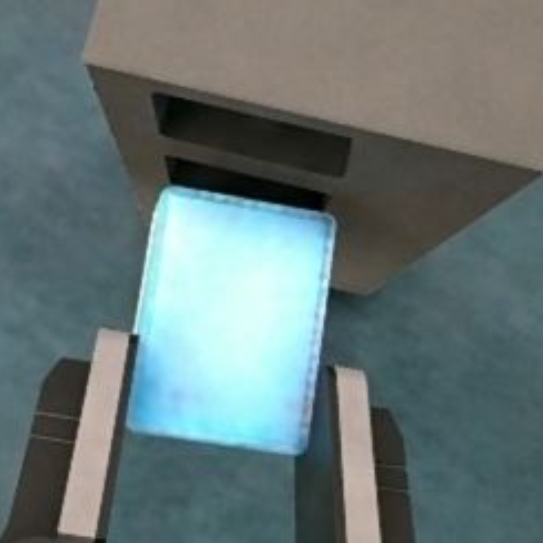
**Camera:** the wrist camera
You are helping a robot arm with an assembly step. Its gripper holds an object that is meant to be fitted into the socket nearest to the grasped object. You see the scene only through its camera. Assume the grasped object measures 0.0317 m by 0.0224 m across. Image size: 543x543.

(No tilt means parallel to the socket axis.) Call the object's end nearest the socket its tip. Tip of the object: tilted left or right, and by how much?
Left by 5°

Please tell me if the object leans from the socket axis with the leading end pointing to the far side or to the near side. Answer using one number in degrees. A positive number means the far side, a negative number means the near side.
0

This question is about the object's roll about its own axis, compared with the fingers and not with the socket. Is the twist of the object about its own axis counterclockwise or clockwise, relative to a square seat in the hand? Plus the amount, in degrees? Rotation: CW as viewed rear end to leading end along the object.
clockwise, 1 degree

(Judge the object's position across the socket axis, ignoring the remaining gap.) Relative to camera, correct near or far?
Far

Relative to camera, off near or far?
Near

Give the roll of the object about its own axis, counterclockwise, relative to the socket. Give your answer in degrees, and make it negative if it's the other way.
-8

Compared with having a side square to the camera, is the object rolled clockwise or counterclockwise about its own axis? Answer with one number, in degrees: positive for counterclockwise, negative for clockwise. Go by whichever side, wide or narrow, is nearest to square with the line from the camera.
-8
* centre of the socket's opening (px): (246, 188)
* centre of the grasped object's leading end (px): (242, 209)
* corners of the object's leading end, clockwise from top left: (164, 181), (338, 213), (308, 233), (155, 206)
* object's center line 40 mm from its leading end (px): (209, 426)
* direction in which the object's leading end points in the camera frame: [0.15, -0.97, 0.19]
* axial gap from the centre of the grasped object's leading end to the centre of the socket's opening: 6 mm
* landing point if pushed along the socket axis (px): (249, 179)
